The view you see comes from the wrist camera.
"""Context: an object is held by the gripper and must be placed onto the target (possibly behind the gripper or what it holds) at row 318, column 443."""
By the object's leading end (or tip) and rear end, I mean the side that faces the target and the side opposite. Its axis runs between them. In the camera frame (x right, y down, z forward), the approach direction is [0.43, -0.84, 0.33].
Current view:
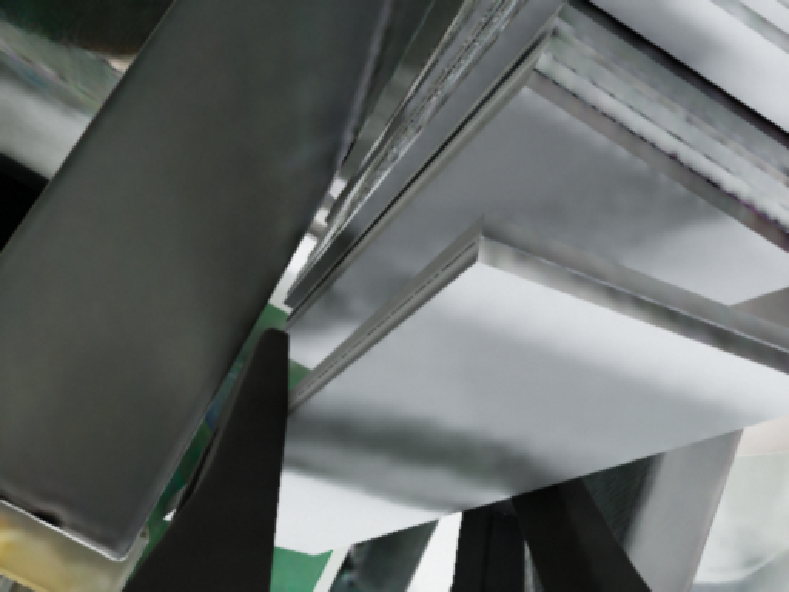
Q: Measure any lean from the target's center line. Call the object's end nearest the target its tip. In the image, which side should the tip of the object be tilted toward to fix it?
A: Right
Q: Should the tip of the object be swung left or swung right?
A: It should be swung right.
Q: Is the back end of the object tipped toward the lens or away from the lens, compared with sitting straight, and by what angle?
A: Toward the lens, 6°
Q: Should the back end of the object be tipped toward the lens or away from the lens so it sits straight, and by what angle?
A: Away from the lens, 6°
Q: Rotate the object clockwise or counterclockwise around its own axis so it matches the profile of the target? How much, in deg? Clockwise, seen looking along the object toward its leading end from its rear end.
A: Counterclockwise, 3°
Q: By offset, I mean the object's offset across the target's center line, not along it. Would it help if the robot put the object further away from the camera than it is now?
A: Yes
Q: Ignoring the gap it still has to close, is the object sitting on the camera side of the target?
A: Yes
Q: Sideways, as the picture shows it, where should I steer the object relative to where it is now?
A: Further right
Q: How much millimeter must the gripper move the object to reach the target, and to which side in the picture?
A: 2.4 mm to the right
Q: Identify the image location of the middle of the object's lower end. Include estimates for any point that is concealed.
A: [358, 459]
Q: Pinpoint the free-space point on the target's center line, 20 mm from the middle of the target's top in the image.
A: [392, 423]
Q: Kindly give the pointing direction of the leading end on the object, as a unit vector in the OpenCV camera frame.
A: [0.17, -0.89, 0.43]
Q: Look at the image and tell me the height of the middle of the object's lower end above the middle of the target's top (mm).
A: 28.1 mm
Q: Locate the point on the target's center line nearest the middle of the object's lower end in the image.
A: [370, 468]
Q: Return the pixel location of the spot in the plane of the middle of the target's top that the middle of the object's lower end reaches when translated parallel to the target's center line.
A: [433, 307]
